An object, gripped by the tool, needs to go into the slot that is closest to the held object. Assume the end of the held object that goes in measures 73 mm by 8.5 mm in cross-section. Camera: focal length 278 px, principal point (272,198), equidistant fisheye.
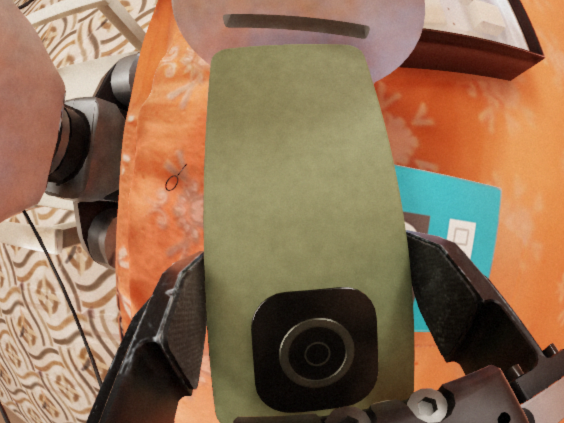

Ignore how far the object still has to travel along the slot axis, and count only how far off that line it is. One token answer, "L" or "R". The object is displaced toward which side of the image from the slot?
L
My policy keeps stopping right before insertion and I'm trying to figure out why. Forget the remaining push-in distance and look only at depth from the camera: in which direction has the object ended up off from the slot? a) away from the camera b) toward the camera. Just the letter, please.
a
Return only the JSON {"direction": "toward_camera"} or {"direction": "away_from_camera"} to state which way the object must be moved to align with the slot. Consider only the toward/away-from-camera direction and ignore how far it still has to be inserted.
{"direction": "toward_camera"}
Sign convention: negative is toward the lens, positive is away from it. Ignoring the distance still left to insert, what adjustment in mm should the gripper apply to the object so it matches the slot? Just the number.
-5.6
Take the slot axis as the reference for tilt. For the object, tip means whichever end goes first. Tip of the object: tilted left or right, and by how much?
Left by 10.2°
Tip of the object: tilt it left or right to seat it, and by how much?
Right by 10.2°
